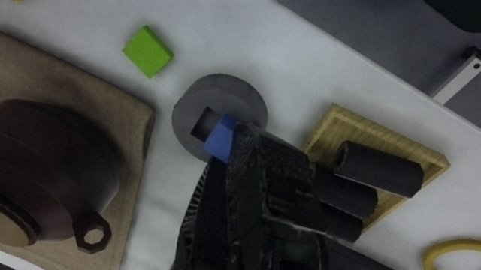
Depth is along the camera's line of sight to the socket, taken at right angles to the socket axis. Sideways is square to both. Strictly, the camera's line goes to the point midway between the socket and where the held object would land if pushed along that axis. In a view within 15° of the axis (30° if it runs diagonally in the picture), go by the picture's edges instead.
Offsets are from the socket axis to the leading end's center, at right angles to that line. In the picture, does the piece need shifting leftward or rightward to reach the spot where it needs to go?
It needs shifting leftward.
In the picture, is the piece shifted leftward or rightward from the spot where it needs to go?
It's shifted rightward.
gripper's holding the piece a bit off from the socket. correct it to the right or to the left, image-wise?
to the left
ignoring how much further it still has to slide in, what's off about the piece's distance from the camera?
it's too close
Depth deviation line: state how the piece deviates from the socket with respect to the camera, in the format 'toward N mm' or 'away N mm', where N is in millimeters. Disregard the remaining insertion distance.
toward 5 mm
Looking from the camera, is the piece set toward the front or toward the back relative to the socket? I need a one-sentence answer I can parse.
It is set toward the front.
